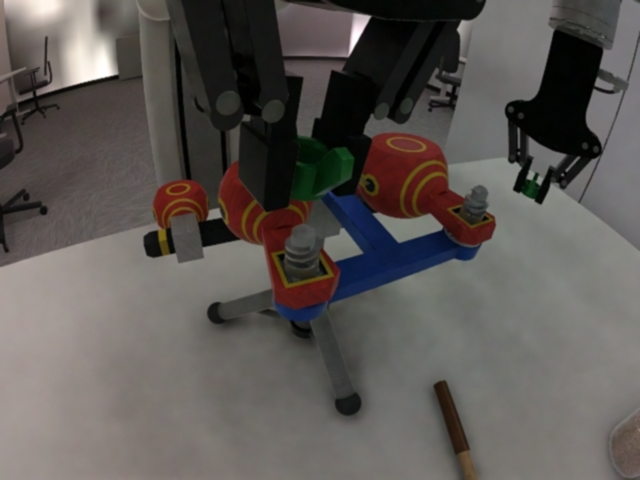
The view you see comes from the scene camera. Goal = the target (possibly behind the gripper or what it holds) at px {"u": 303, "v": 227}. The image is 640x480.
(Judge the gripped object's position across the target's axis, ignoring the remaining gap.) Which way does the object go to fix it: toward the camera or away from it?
Toward the camera, 7.1 mm.

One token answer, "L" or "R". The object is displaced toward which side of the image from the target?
L

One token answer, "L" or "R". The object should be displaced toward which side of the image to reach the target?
R

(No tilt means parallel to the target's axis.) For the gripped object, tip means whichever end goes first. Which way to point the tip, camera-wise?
Toward the camera.

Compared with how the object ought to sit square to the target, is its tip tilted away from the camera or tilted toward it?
Away from the camera

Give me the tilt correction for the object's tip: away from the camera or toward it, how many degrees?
Toward the camera, 5°

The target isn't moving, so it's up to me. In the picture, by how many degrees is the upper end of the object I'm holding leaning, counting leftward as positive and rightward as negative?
-8°

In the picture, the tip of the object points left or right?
left
